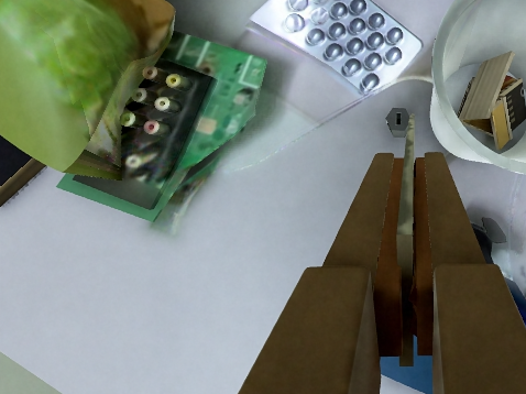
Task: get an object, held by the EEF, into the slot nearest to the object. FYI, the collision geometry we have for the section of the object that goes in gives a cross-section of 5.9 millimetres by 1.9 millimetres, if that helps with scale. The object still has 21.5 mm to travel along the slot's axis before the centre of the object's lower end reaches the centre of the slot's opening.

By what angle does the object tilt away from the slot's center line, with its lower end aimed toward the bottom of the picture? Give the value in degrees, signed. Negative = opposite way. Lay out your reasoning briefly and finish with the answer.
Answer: Lower end at (412, 114)
50 mm back along its center line: (411, 146)
If it were straight, that would be at (417, 84)
The difference has a component of 59.1 px toward the bottom of the picture
At about 3.05 px/mm, that's 59.1 / 3.05 = 19.4 mm
Its rear end leans asin(19.4 / 50) = 23° that way, so its lower end points toward the top of the picture
So: -23
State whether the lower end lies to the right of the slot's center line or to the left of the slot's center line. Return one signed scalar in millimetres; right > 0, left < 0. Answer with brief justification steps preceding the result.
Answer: Lower end at (412, 114), slot at (398, 118)
Gap along the axis ≈ 21.5 mm
Pushed straight in, it lands at (411, 122)
Its miss has a component of 13.0 px right
Scale that way ≈ 1.74 px/mm
Offset = 13.0 / 1.74 = 7.5 mm
So: 7.5
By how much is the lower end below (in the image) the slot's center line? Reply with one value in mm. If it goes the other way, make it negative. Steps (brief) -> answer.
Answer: Lower end at (412, 114), slot at (398, 118)
Gap along the axis ≈ 21.5 mm
Pushed straight in, it lands at (411, 122)
Its miss has a component of 3.1 px toward the bottom of the picture
Scale that way ≈ 1.71 px/mm
Offset = 3.1 / 1.71 = 1.8 mm
So: 1.8
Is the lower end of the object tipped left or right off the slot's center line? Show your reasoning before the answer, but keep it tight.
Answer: Lower end at (412, 114)
50 mm back along its center line: (411, 146)
If it were straight, that would be at (417, 84)
The difference has a component of 5.7 px left
At about 3.1 px/mm, that's 5.7 / 3.1 = 1.8 mm
Its rear end leans asin(1.8 / 50) = 2° that way, so its lower end points right
So: Right
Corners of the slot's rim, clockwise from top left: (396, 113), (401, 113), (400, 124), (395, 124)
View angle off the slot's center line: 10°
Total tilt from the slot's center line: 23°
